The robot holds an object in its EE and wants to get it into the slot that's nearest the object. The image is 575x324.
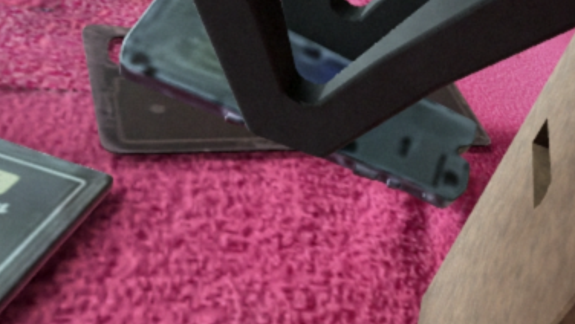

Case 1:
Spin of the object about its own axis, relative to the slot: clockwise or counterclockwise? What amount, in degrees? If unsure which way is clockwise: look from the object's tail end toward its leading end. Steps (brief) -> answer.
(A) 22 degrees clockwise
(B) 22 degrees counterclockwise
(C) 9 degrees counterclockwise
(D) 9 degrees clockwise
Across its leading end, its midline runs from [459, 205] to [479, 134]
Matched to the slot, that would run from [467, 196] to [472, 142]
So it's rolled about 22° clockwise
Answer: A
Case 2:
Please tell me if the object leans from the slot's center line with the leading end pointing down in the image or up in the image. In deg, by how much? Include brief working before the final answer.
Leading end at [469, 168]
50 mm back along its center line: [233, 62]
If it were straight, that would be at [228, 81]
The difference has a component of 19.4 px up in the image
At about 5.29 px/mm, that's 19.4 / 5.29 = 3.7 mm
Its tail end leans asin(3.7 / 50) = 4° that way, so its leading end points down in the image
Answer: Down, 4 degrees
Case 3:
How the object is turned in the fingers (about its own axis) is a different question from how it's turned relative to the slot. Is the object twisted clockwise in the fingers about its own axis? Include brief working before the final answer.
Across its leading end, its midline runs from [459, 205] to [479, 134]
Square in the fingers, that would run from [464, 200] to [474, 139]
So it's rolled about 14° clockwise
Answer: Yes
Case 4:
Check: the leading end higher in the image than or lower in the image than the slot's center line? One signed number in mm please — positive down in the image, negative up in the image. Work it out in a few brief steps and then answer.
Leading end at [469, 168], slot at [541, 162]
Gap along the axis ≈ 17.2 mm
Pushed straight in, it lands at [541, 194]
Its miss has a component of 29.7 px down in the image
Scale that way ≈ 4.34 px/mm
Offset = 29.7 / 4.34 = 6.8 mm
Answer: 6.8
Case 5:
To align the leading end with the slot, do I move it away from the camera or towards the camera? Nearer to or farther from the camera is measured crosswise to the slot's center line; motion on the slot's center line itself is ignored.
Away
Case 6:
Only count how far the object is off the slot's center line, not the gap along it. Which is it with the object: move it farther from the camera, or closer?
Move it farther from the camera, 8.6 mm.
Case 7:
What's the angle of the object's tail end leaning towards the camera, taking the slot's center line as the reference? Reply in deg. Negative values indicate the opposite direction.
4
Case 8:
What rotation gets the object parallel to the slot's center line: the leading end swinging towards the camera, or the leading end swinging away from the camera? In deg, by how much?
Towards, 4 degrees
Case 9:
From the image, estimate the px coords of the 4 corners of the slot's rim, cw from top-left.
[547, 116], [551, 185], [533, 213], [532, 142]
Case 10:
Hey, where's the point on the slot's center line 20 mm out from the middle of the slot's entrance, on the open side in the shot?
[462, 132]
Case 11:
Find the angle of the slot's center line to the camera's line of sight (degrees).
73 degrees
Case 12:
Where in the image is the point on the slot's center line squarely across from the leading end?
[474, 136]
